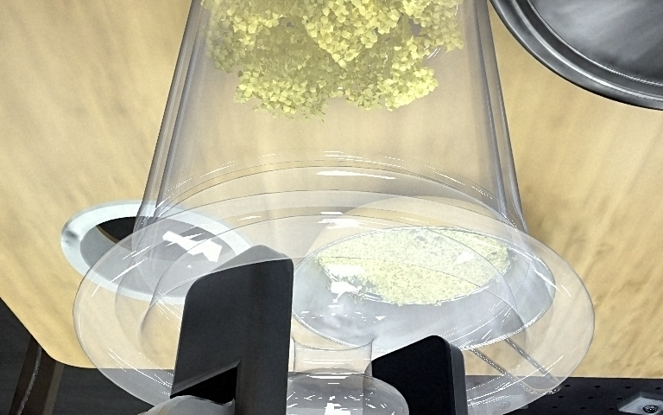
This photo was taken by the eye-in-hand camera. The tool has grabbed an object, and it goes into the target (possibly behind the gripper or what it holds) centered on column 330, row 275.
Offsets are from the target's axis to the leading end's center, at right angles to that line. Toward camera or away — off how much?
17.5 mm toward the camera.
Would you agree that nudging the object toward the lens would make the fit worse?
Yes
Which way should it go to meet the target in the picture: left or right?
Left
